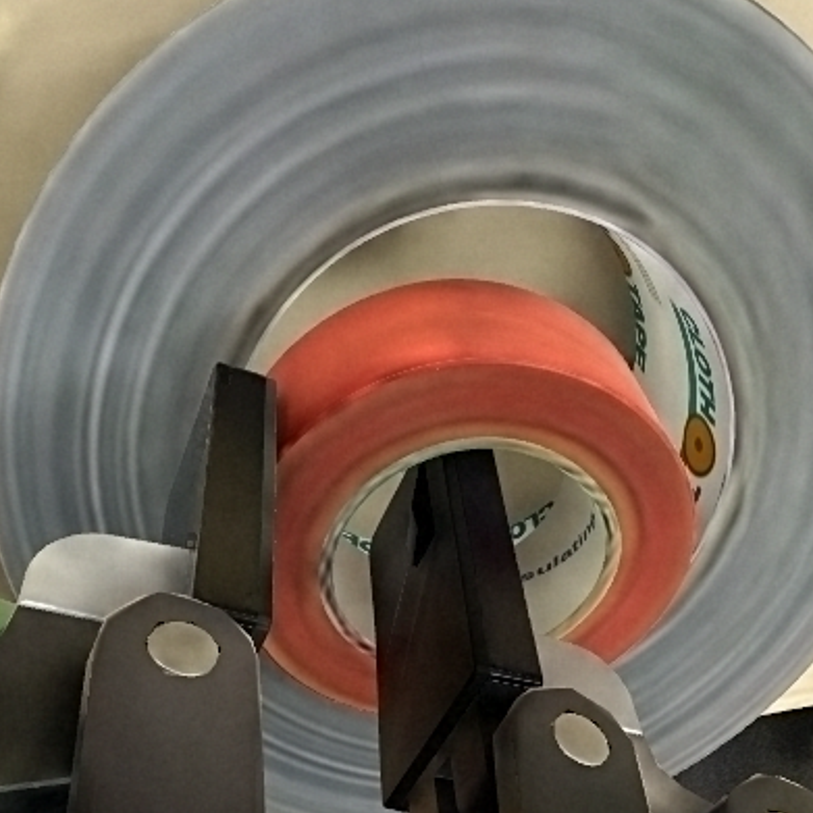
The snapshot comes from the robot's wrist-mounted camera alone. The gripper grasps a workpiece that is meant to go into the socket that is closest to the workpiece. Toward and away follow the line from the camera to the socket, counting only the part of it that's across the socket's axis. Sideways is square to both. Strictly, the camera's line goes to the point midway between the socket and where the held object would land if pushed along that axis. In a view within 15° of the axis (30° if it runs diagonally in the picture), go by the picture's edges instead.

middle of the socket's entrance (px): (485, 470)
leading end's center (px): (444, 472)
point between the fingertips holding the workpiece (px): (318, 468)
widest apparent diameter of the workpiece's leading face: 419 px
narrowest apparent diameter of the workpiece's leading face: 343 px
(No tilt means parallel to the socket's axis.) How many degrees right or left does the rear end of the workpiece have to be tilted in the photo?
6° right.
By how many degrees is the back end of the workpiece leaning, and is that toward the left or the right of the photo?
6°, toward the left.
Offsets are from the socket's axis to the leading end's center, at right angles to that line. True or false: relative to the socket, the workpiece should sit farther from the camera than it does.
True
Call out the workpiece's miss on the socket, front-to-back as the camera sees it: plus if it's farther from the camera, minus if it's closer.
-9.3 mm
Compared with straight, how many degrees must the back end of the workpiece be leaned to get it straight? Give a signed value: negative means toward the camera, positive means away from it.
-11°
